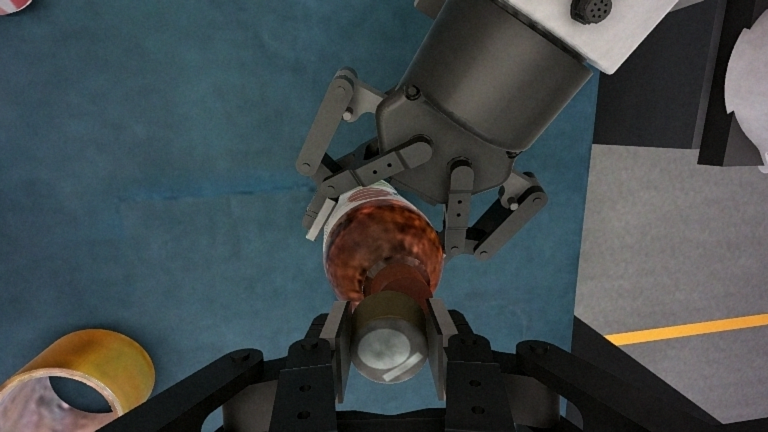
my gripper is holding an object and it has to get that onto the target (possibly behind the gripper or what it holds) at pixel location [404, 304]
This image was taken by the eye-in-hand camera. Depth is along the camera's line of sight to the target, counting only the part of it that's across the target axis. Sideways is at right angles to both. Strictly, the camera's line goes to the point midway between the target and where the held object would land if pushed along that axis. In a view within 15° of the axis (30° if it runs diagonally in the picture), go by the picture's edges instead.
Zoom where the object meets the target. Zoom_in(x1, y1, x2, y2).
zoom_in(310, 240, 490, 420)
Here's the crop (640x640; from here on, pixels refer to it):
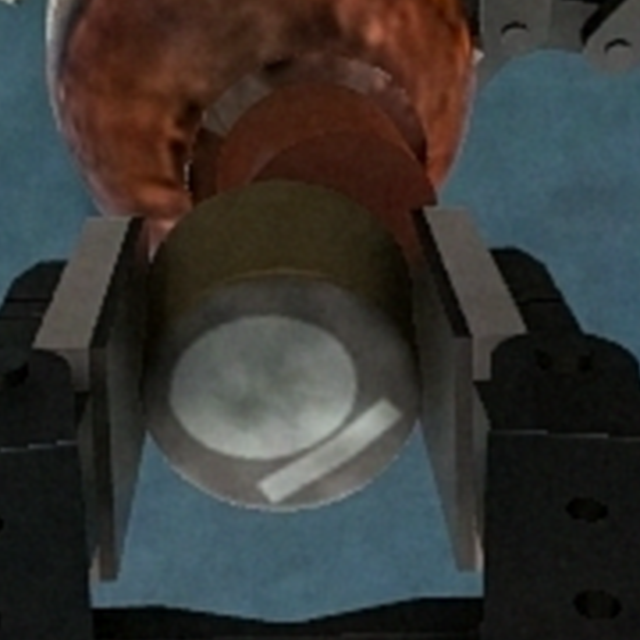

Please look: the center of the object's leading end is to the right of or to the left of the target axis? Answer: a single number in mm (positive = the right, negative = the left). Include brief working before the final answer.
Leading end at x=278, y=298, target at x=337, y=230
Gap along the axis ≈ 4.2 mm
Pushed straight on, it lands at x=272, y=280
Its miss has a component of 78.9 px to the left
Scale that way ≈ 8.48 px/mm
Offset = 78.9 / 8.48 = 9.3 mm
Answer: -9.3

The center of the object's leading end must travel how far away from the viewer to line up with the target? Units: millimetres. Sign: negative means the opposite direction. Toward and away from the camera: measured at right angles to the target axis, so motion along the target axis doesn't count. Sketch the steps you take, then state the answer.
Leading end at x=278, y=298, target at x=337, y=230
Gap along the axis ≈ 4.2 mm
Pushed straight on, it lands at x=272, y=280
Its miss has a component of 20.1 px away from the viewer
Scale that way ≈ 7.59 px/mm
Offset = 20.1 / 7.59 = 2.6 mm
Answer: -2.6

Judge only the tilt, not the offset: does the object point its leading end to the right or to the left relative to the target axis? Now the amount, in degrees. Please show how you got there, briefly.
Leading end at x=278, y=298
10 mm back along its center line: x=280, y=352
If it were straight, that would be at x=294, y=344
The difference has a component of 15.8 px to the left
At about 9.32 px/mm, that's 15.8 / 9.32 = 1.7 mm
Its rear end leans asin(1.7 / 10) = 10° that way, so its leading end points to the right
Answer: Right, 10°

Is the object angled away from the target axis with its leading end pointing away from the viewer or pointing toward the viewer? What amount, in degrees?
Toward, 2°

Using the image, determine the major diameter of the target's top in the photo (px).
212 px

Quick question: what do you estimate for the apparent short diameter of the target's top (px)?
188 px

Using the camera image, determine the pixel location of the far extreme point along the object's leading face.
x=322, y=402

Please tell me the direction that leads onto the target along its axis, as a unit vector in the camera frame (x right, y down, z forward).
[-0.16, -0.22, 0.96]

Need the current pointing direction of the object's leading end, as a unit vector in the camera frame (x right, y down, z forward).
[-0.01, -0.31, 0.95]

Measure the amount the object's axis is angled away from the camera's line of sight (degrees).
34°

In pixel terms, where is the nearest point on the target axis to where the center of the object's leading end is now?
x=345, y=247
